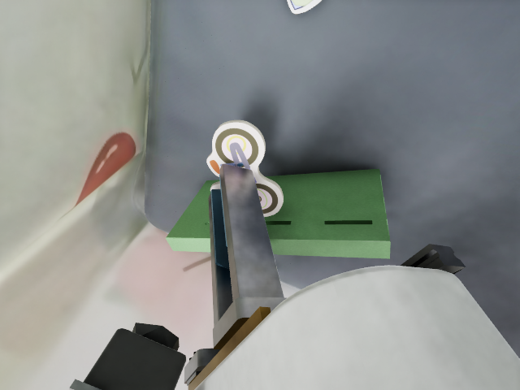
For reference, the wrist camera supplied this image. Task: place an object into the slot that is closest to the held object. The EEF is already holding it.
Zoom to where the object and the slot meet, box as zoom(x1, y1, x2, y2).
zoom(150, 90, 350, 290)
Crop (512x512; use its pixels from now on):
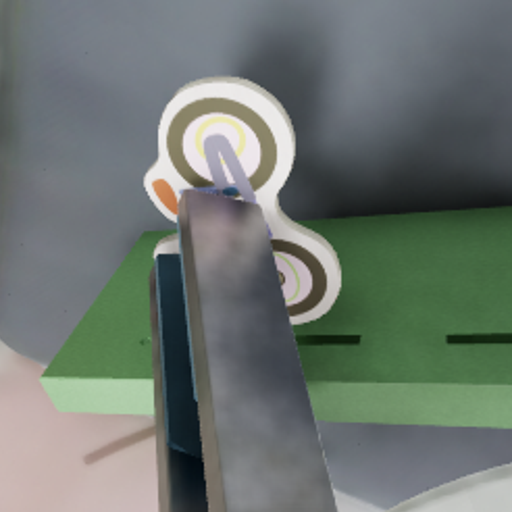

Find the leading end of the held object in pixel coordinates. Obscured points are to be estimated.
(296,320)

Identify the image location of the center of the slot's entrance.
(308,339)

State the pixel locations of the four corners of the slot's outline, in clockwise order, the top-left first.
(261,335), (361,334), (359,344), (257,344)

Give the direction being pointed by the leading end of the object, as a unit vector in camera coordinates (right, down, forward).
[0.26, 0.79, 0.56]

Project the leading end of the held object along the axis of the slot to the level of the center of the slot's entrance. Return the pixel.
(305,348)

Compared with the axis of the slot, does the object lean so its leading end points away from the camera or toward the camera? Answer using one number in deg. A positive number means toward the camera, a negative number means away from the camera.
0

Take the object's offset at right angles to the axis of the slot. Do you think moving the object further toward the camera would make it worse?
Yes

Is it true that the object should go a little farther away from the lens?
Yes

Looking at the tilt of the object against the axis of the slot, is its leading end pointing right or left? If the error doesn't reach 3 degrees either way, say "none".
none

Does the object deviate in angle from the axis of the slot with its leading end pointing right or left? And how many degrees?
Right, 1 degree

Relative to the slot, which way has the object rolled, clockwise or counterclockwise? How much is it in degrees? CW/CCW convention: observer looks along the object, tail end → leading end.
Counterclockwise, 6 degrees

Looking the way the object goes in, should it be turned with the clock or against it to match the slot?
With it
